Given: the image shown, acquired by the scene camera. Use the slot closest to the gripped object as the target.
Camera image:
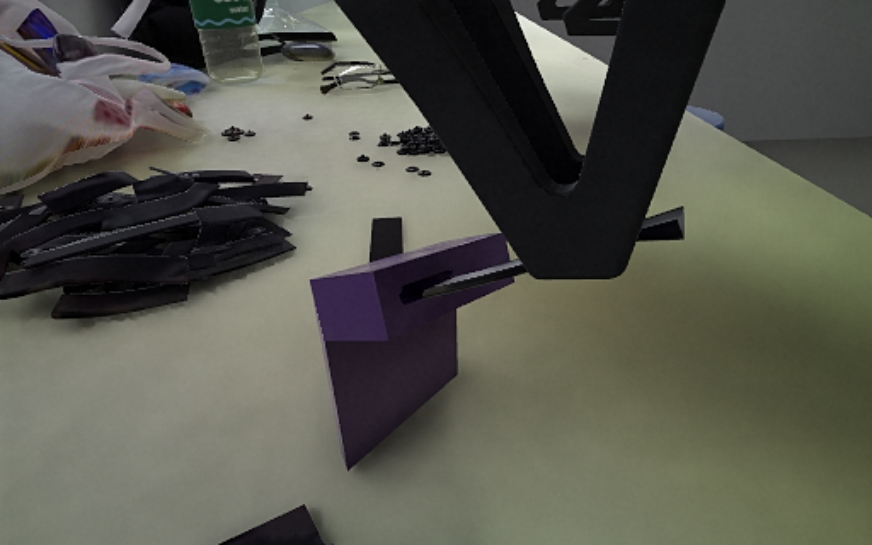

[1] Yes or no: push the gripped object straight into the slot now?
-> No. Tilt the gripped object's rear end 8.7° toward the bottom of the picture and 5.3° to the near side, pivoting on its leading end. Then push it straight in.
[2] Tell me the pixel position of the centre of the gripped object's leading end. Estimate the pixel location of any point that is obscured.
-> (439, 287)
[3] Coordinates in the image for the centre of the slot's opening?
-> (429, 286)
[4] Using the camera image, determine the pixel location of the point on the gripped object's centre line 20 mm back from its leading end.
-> (524, 263)
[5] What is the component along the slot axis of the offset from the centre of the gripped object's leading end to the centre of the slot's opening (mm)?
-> 3.0 mm
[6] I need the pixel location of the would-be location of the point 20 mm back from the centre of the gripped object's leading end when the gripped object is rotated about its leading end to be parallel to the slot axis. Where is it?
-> (522, 280)
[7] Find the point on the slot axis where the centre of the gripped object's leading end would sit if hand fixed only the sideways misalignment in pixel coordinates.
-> (439, 285)
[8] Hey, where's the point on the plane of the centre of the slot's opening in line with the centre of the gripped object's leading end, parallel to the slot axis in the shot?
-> (428, 288)
